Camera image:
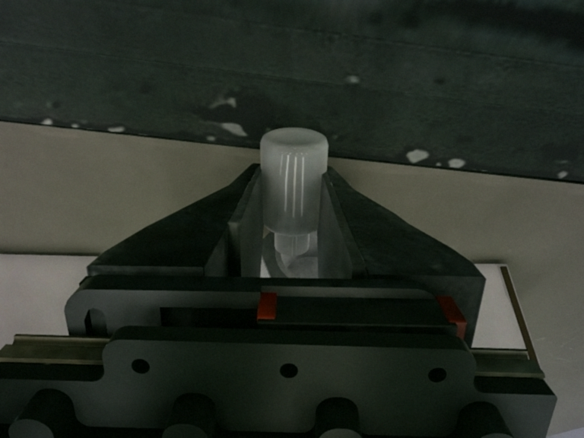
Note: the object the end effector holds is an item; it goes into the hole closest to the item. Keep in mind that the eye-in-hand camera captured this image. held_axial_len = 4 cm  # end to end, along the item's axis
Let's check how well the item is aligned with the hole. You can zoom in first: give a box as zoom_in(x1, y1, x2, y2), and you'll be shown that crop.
zoom_in(130, 80, 400, 350)
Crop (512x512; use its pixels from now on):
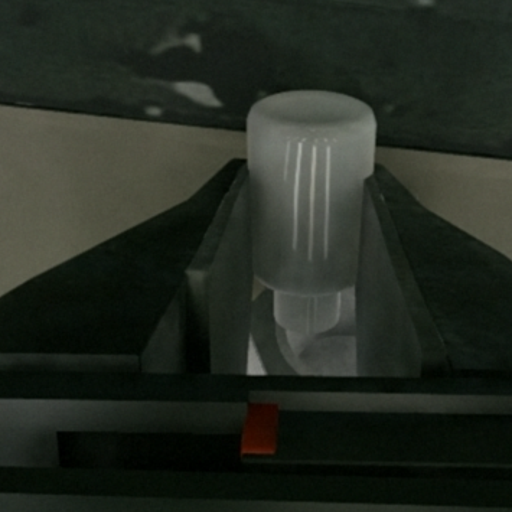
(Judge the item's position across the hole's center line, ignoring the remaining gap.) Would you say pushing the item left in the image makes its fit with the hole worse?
Yes
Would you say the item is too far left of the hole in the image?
Yes
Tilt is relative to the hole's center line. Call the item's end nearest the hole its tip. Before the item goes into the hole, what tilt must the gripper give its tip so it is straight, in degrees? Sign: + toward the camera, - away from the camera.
-25.7°
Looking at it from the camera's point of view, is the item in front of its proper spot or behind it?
front
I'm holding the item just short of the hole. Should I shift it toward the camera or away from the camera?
I should shift it away from the camera.
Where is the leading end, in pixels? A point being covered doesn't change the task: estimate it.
(306, 315)
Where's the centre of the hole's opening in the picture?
(349, 326)
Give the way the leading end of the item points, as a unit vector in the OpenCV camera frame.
[-0.02, 0.87, 0.50]
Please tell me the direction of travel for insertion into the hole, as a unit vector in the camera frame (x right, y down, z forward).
[-0.01, 0.57, 0.83]
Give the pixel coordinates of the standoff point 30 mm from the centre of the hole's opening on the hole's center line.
(358, 234)
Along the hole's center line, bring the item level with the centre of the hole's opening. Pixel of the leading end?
(306, 334)
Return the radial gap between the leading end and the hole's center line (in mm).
8
